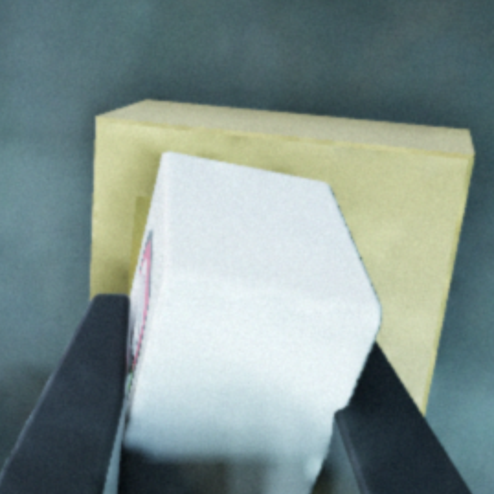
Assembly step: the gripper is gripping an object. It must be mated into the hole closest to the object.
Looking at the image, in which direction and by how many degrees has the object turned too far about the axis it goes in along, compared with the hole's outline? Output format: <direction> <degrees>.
clockwise 10
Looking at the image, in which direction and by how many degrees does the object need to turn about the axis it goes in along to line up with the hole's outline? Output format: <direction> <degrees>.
counterclockwise 10
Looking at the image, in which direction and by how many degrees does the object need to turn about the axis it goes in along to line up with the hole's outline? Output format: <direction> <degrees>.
counterclockwise 10
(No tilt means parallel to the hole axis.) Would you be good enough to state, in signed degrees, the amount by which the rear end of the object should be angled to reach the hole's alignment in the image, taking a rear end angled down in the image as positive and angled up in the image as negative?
-12°
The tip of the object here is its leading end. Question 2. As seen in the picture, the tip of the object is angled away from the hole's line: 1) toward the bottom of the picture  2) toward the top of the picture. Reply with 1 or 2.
2
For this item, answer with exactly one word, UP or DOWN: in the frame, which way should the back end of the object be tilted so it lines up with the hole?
UP
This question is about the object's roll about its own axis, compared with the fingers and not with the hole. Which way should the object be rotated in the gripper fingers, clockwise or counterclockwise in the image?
Counterclockwise
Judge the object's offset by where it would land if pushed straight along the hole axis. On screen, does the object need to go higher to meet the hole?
No
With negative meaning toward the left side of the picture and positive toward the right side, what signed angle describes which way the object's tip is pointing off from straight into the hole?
-17°
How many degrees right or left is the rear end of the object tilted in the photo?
17° right.
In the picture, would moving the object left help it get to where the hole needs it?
Yes
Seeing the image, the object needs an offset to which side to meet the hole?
The left
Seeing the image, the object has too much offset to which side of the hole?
The right
